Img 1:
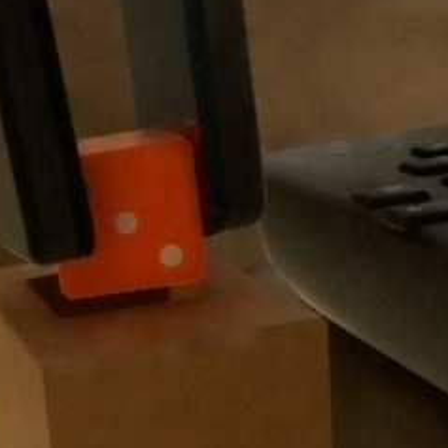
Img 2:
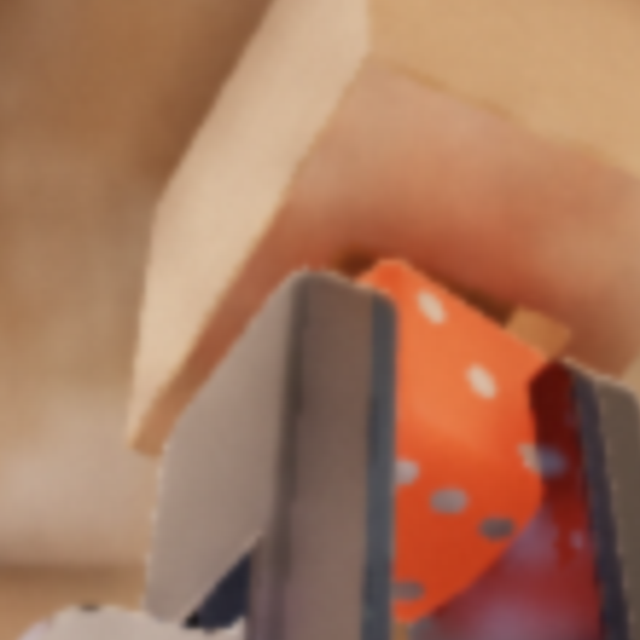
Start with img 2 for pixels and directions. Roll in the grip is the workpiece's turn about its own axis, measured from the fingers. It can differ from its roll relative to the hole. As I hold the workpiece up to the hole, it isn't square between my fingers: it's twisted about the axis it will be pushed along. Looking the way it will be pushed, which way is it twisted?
Clockwise
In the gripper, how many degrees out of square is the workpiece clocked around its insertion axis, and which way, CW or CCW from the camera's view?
13° CW
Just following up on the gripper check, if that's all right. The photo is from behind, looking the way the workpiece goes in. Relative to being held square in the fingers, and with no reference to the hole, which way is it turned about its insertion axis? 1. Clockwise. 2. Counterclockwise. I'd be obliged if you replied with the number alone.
1
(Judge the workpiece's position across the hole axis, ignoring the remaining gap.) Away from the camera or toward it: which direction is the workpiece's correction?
Away from the camera.
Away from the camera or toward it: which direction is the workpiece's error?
Toward the camera.
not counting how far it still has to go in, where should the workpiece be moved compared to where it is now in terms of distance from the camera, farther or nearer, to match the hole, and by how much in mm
farther, 2 mm
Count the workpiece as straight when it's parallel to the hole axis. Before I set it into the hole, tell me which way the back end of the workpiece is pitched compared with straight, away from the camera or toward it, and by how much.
Away from the camera by 3°
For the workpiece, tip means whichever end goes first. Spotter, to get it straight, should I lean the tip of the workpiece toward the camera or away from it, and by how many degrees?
Away from the camera, 3°
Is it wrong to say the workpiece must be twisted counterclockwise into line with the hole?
No
